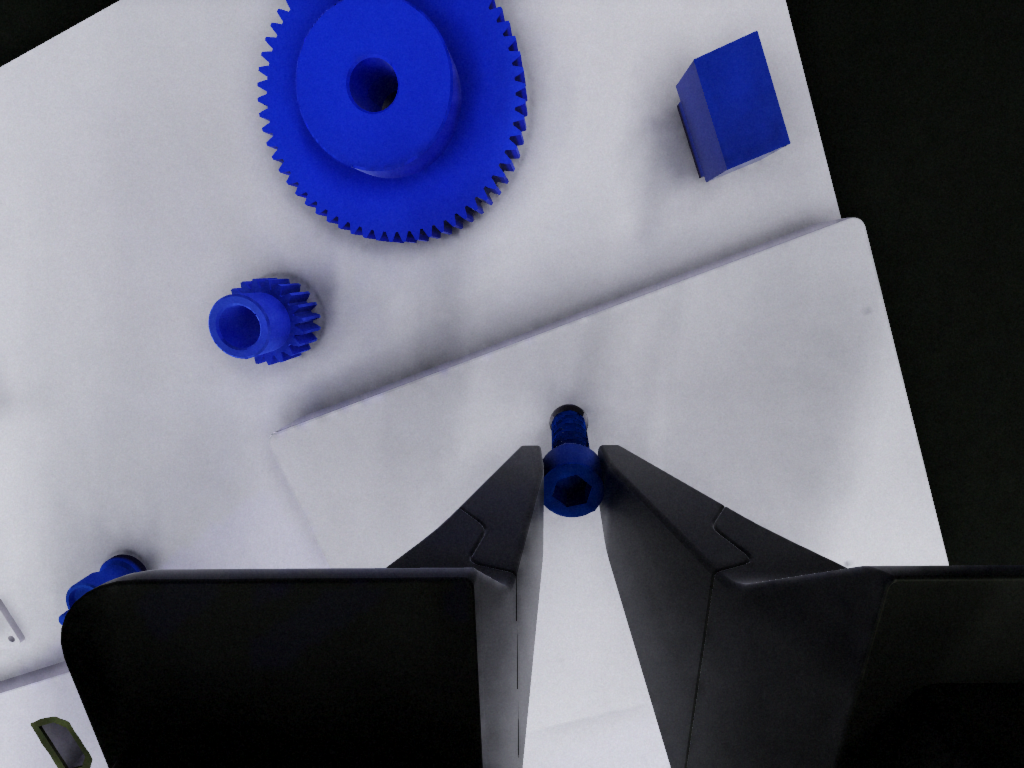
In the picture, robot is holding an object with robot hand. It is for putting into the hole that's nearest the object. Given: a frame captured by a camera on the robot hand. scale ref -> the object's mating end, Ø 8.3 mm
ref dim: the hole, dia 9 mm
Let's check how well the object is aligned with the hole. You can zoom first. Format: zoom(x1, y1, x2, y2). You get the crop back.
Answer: zoom(510, 370, 630, 490)
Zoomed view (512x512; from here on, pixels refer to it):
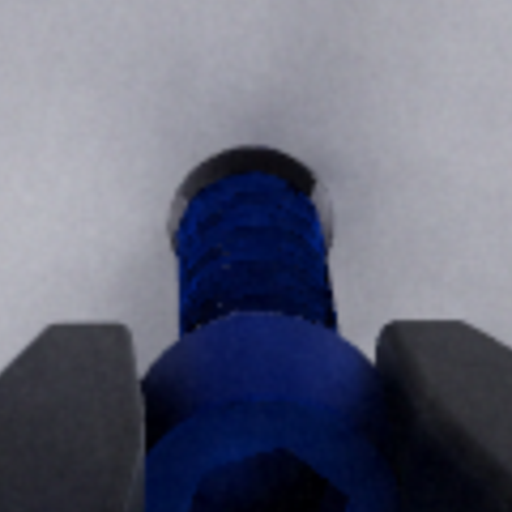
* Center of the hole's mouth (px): (251, 226)
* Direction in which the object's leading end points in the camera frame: [0.07, -0.39, 0.92]
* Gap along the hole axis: 1 mm
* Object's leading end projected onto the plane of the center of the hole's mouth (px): (248, 225)
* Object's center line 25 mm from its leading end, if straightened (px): (259, 393)
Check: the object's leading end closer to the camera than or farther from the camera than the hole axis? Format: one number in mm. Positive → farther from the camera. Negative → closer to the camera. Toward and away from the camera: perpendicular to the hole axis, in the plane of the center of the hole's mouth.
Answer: 0
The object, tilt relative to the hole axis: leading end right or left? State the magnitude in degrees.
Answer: 0°
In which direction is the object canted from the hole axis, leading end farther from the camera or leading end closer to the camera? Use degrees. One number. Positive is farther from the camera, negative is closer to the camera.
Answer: -10
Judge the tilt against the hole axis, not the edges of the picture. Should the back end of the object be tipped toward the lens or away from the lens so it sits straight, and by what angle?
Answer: Toward the lens, 10°
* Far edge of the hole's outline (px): (256, 302)
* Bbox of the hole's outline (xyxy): [171, 148, 330, 302]
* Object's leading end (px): (249, 232)
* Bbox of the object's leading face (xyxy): [176, 168, 322, 295]
